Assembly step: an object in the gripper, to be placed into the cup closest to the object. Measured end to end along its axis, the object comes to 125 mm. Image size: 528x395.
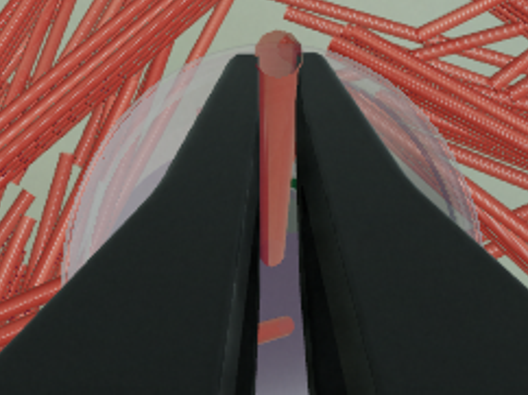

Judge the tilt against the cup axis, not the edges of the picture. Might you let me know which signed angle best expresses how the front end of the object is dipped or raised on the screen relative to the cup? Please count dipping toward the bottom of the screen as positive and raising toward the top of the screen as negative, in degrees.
+3°

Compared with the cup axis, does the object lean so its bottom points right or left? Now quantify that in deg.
0°
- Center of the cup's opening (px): (274, 252)
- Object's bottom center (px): (271, 252)
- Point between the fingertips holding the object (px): (277, 93)
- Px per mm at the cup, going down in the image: 5.1
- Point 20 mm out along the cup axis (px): (275, 240)
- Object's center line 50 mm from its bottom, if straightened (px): (273, 220)
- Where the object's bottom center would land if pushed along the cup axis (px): (271, 253)
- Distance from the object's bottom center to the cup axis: 1 mm
